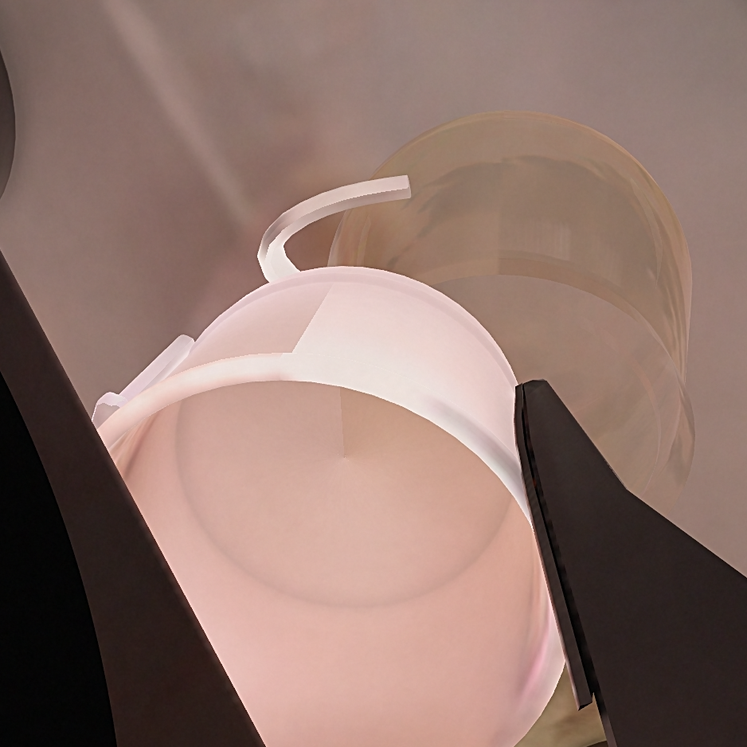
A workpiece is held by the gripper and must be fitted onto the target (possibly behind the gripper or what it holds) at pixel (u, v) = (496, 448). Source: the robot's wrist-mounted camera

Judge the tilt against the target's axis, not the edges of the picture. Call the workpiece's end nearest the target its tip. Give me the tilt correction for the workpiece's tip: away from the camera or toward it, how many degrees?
Toward the camera, 10°
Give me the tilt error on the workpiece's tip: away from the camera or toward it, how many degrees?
Away from the camera, 10°
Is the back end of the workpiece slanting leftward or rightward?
It slants rightward.
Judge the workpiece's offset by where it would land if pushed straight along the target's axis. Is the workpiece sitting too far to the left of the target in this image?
Yes
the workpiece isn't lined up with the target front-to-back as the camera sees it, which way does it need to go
back, away from the camera
